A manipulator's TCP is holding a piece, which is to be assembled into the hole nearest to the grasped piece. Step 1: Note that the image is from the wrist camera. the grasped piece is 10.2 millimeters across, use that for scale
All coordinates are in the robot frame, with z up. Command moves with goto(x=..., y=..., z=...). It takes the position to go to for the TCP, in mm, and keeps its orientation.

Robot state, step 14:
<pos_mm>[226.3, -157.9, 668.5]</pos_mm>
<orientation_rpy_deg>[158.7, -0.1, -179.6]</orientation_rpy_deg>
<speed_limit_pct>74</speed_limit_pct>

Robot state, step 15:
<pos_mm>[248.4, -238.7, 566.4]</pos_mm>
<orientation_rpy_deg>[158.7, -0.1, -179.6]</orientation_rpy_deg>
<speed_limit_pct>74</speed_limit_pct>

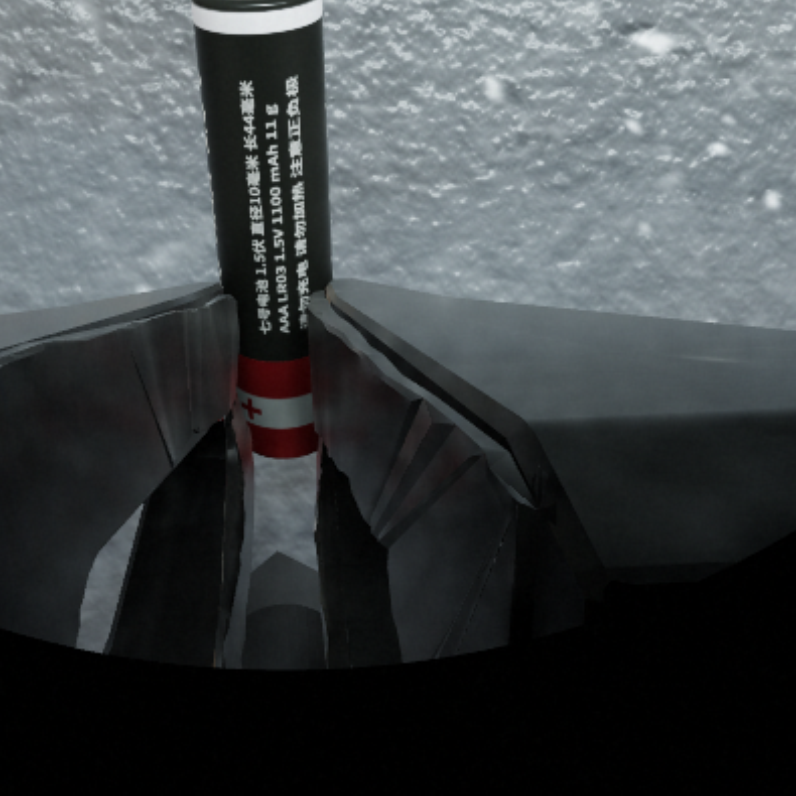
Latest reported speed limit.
74%
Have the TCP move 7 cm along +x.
goto(x=318.4, y=-238.7, z=566.4)
